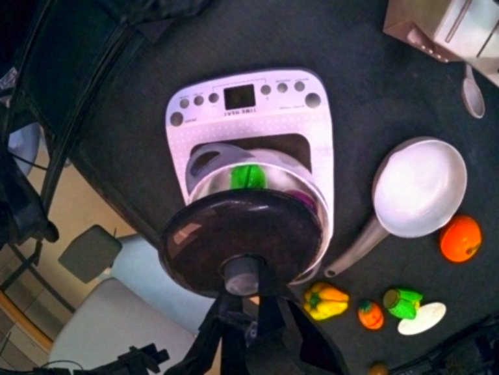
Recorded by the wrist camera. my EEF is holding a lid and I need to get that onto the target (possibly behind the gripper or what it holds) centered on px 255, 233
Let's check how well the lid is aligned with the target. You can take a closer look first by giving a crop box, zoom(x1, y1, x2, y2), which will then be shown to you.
zoom(120, 90, 400, 370)
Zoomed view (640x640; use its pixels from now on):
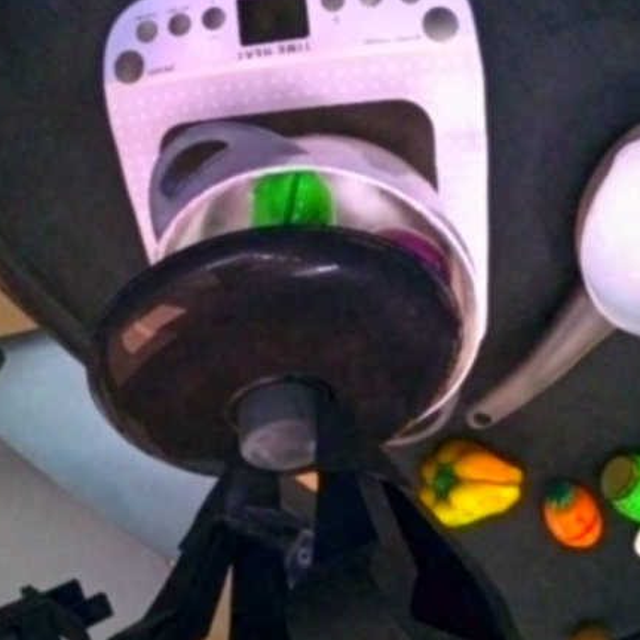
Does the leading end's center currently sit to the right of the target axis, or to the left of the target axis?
left
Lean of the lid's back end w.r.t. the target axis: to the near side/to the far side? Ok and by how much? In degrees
far side, 7°
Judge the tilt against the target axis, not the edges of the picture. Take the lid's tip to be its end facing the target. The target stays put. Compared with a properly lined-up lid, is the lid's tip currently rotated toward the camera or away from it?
The tip is rotated 7° toward the camera.
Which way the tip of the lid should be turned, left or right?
It should be turned to the right.
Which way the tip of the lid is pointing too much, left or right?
It points too much to the left.
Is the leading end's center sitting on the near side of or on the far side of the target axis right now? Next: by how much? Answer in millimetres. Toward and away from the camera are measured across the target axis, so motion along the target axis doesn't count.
far side, 1.7 mm
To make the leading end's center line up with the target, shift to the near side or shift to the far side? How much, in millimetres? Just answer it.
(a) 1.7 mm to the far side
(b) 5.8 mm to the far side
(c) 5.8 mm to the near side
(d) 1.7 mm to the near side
d
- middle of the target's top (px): [309, 328]
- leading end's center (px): [279, 374]
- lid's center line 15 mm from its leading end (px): [286, 414]
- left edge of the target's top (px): [146, 283]
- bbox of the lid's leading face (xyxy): [90, 221, 456, 466]
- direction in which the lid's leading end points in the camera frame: [-0.15, -0.58, 0.80]
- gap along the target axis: 23.8 mm
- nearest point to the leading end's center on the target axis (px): [297, 375]
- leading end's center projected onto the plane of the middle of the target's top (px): [292, 328]
